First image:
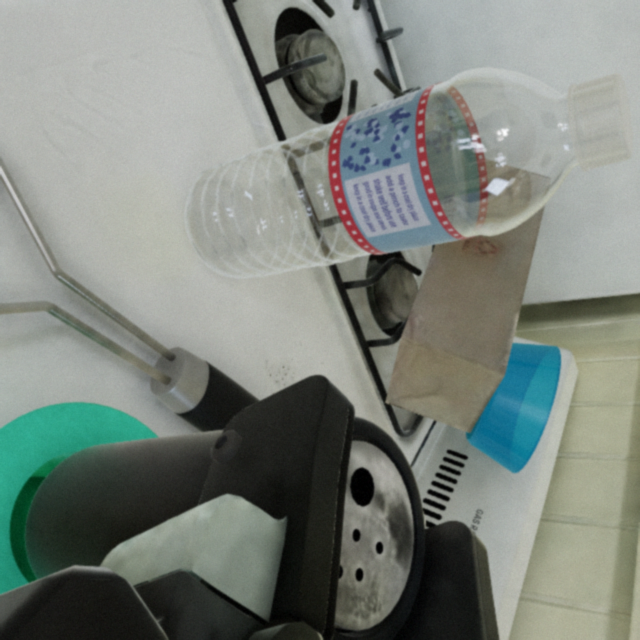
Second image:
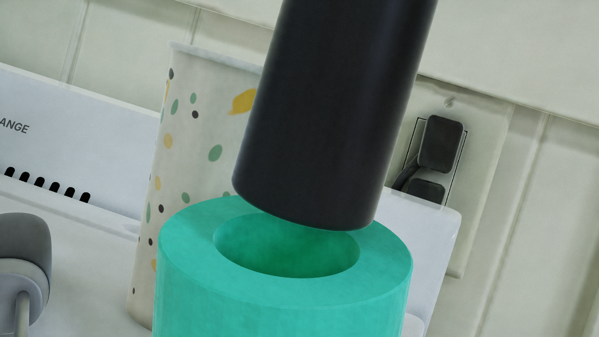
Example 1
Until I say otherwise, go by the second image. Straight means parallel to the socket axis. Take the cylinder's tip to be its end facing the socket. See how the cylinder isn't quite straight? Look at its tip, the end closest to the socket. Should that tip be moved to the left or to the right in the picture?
Right
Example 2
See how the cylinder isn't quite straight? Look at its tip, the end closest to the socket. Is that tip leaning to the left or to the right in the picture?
Left
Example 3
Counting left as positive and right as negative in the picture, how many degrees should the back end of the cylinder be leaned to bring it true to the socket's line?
9°
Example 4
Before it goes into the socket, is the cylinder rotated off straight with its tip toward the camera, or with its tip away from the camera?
It's rotated with its tip toward the camera.
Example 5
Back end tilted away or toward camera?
away
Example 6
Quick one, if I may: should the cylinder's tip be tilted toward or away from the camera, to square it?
Away
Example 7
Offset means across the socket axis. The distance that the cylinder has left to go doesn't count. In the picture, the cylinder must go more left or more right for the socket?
More left
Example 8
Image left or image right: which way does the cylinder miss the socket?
Image right
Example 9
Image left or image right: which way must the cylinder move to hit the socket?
Image left
